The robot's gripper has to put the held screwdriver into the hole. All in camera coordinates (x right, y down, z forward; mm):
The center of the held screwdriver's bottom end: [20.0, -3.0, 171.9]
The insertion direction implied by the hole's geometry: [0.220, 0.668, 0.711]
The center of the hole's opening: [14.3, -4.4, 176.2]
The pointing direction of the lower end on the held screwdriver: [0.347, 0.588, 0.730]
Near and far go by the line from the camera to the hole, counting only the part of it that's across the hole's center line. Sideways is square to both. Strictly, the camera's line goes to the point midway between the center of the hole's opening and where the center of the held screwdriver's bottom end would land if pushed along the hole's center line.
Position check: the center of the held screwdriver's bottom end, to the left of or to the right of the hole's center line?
right
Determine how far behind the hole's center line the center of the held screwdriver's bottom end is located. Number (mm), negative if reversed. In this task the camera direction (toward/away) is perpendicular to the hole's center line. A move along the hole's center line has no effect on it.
-4.5
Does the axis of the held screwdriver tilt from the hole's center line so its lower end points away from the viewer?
yes
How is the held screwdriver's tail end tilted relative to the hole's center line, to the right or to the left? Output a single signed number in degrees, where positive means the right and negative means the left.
-8
